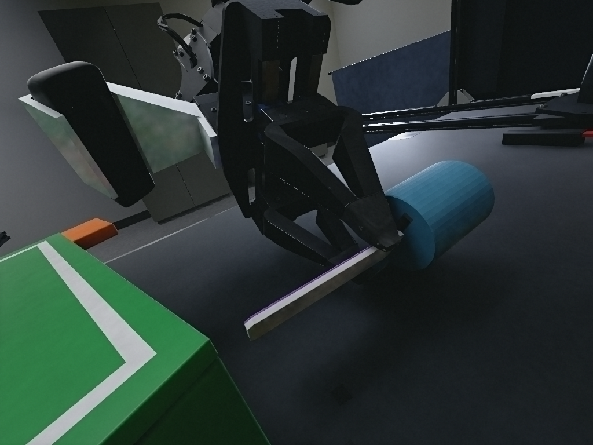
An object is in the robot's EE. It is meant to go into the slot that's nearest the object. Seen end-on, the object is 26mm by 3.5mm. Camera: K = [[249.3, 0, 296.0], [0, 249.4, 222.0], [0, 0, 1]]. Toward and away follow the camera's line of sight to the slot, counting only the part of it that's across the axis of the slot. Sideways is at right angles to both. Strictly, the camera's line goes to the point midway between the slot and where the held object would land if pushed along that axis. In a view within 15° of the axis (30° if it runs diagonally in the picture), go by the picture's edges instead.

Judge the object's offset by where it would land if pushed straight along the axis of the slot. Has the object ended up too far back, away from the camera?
Yes
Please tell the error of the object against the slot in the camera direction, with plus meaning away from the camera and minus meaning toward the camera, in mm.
+4 mm
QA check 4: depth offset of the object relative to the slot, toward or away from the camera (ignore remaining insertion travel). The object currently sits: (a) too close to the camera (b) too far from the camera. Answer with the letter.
b
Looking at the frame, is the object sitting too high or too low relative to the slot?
Too low
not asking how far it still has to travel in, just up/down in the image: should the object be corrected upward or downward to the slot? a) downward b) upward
b
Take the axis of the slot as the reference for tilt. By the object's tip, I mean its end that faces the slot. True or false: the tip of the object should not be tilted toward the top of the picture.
False
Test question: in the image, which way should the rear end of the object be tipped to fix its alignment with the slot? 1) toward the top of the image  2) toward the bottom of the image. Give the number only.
2
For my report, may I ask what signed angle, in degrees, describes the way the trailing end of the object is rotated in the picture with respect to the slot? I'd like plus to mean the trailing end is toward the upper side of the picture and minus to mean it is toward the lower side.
+3°
